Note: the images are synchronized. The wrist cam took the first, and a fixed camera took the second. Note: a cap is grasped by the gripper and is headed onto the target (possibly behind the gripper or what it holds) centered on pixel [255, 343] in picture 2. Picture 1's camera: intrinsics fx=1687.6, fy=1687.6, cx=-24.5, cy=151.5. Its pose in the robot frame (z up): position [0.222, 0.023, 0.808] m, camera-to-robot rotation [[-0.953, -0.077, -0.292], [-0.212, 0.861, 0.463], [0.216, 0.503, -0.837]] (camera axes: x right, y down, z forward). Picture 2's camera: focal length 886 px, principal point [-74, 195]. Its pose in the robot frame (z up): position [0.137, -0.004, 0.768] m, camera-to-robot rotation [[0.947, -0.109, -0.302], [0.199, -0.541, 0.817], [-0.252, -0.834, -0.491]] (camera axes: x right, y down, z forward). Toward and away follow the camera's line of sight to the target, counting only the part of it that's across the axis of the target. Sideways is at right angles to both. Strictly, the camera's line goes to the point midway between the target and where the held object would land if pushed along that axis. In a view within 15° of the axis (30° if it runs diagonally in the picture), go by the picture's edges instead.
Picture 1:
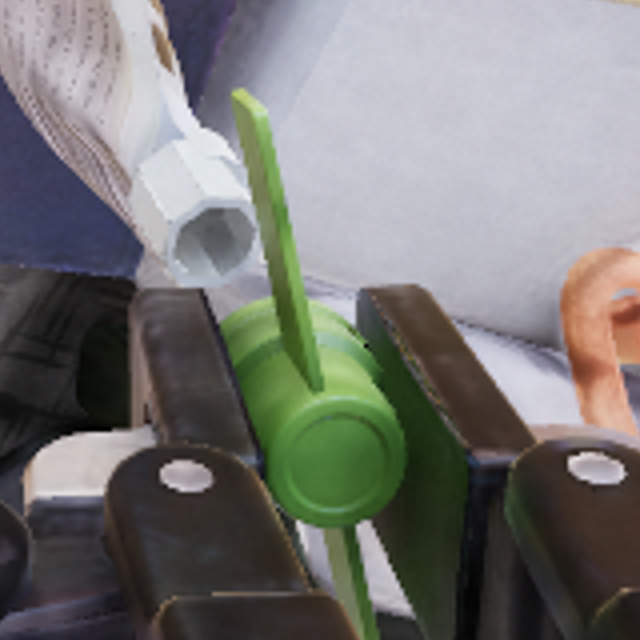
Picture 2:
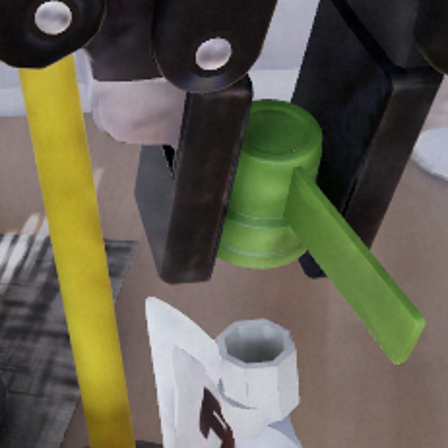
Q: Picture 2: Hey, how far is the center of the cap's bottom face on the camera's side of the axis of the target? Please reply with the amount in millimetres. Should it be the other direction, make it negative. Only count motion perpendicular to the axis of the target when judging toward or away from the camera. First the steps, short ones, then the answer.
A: Picture 2: leading end at [251, 223], target at [255, 343]
Picture 1: leading end at [278, 380], target at [214, 243]
Let g be the gap along the axis, d the offset away from picture 2's camera, and s the offset to the right in picture 2
s ≈ 1.1 mm
In picture 2 it looks 18.1 mm out along the axis: 0.74 g + 0.67 d = 18.1
In picture 1 it looks -1.7 mm across the axis (right is positive): -0.7 d - 0.71 s = -1.7
Solving: g = 23.3 mm, d = 1.3 mm
Answer: -1.3
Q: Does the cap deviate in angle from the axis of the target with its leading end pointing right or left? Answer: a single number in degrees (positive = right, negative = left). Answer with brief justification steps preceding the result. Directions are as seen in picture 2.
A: Leading end at [251, 223]
20 mm back along its center line: [271, 128]
If it were straight, that would be at [241, 107]
The difference has a component of 27.5 px right
At about 7.69 px/mm, that's 27.5 / 7.69 = 3.6 mm
Its rear end leans asin(3.6 / 20) = 10° that way, so its leading end points left
Answer: -10
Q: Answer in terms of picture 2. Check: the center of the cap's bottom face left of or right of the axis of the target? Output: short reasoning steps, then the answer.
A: Leading end at [251, 223], target at [255, 343]
Gap along the axis ≈ 23.2 mm
Pushed straight on, it lands at [261, 337]
Its miss has a component of 6.8 px right
Scale that way ≈ 6.44 px/mm
Offset = 6.8 / 6.44 = 1.1 mm
Answer: Right
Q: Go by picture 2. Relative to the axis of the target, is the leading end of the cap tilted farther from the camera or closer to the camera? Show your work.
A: If it were straight, the cap would be seen about 55° from end-on
It's seen about 41° from end-on
Its rear end leans 55 - 41 = 14° closer to the camera, so its leading end points farther from the camera
Answer: Farther
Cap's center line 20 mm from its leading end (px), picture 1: [340, 465]
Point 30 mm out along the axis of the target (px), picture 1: [318, 414]
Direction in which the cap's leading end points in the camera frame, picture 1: [-0.10, -0.24, 0.97]
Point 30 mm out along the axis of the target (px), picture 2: [240, 190]
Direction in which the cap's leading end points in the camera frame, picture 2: [0.13, 0.67, 0.73]
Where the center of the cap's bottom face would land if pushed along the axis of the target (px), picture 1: [201, 252]
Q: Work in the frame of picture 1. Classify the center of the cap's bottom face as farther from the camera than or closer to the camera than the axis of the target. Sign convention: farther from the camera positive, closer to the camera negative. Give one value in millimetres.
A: 0.2
